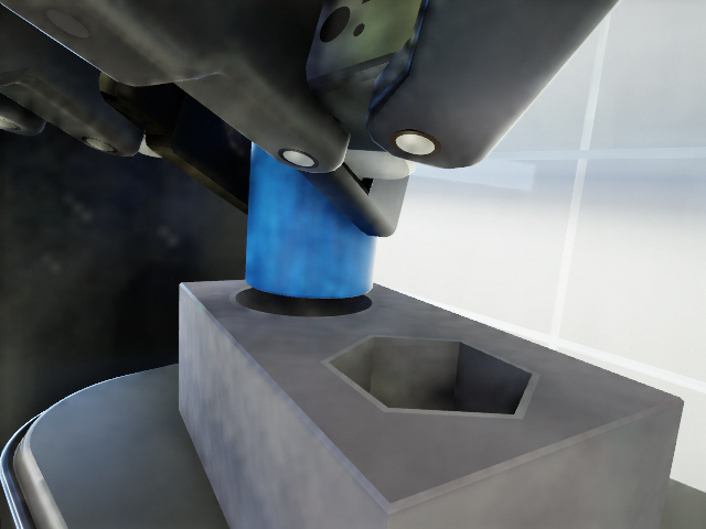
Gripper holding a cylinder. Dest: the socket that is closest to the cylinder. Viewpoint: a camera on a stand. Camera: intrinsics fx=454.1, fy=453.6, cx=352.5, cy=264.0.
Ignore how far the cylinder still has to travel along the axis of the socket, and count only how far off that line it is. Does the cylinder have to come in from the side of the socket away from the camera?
Yes
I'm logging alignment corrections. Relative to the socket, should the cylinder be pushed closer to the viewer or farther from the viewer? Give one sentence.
It should be pushed closer to the viewer.
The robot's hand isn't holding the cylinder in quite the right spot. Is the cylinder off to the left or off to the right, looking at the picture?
It's off to the right.
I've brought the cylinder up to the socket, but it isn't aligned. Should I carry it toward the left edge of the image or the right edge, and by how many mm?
The left edge, 1.0 mm
